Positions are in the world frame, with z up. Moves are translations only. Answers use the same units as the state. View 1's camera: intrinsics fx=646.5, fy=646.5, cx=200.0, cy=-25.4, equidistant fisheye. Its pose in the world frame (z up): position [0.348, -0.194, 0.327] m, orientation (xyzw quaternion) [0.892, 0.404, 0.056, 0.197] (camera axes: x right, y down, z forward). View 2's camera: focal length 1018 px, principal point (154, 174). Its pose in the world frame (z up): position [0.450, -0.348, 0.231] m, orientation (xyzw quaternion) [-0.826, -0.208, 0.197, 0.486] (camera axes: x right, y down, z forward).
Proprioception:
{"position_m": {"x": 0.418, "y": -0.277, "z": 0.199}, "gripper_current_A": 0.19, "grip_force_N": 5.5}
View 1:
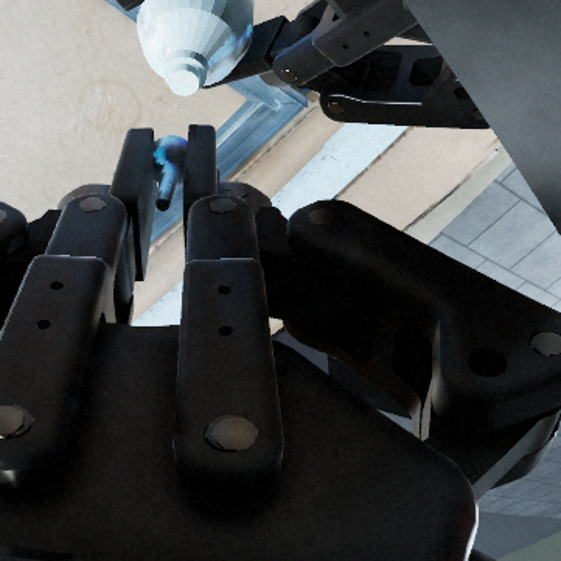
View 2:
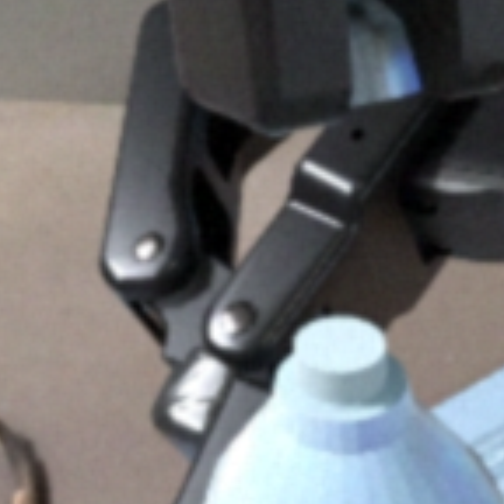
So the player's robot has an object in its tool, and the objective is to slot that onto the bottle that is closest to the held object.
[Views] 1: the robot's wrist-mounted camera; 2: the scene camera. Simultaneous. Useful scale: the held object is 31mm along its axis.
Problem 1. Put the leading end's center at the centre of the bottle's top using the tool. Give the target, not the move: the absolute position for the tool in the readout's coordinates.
{"x": 0.414, "y": -0.273, "z": 0.171}

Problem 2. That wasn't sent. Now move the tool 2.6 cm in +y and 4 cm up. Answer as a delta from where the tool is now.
{"x": 0.000, "y": 0.026, "z": 0.040}

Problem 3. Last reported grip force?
5.5 N
